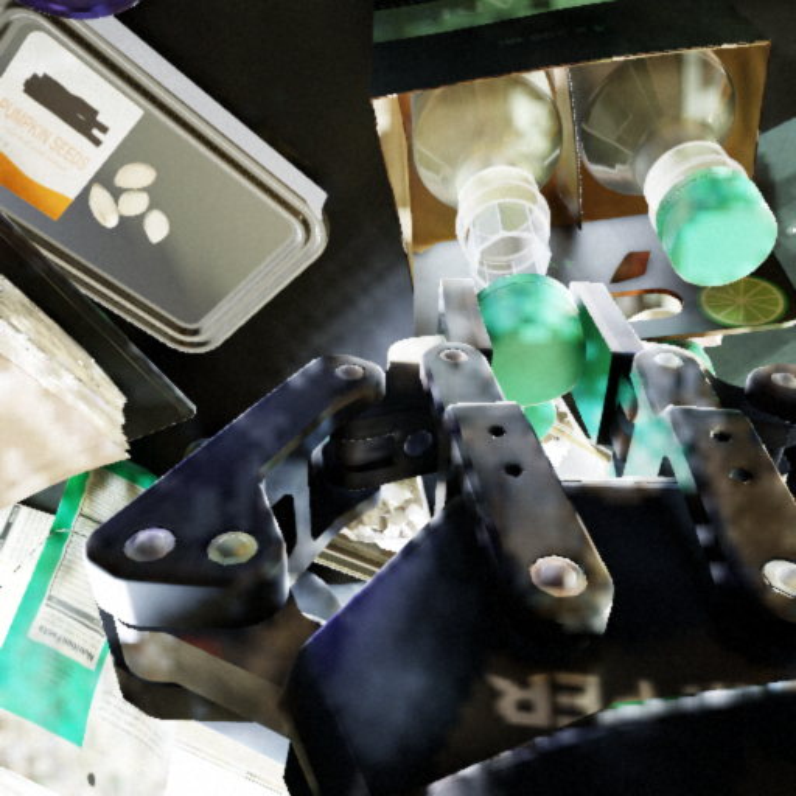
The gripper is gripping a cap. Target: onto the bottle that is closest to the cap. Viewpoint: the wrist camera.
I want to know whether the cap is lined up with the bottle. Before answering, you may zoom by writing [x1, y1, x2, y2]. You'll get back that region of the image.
[410, 160, 690, 440]
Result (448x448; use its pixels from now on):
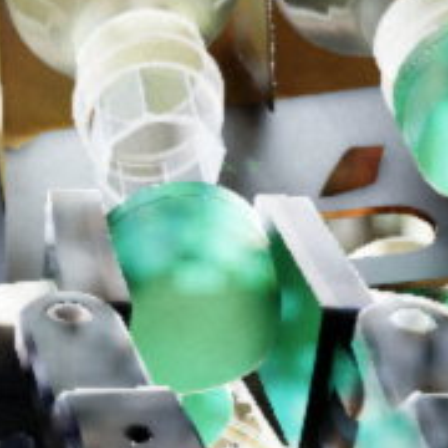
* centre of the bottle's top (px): [160, 167]
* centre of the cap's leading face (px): [175, 250]
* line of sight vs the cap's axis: 41°
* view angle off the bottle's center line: 36°
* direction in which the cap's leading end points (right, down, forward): [0.00, -0.72, 0.69]
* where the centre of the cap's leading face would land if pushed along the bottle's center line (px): [157, 155]
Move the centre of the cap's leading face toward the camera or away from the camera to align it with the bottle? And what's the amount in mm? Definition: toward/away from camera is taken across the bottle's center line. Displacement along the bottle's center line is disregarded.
away, 2.3 mm
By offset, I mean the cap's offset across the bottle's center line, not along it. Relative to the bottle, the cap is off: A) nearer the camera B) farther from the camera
A
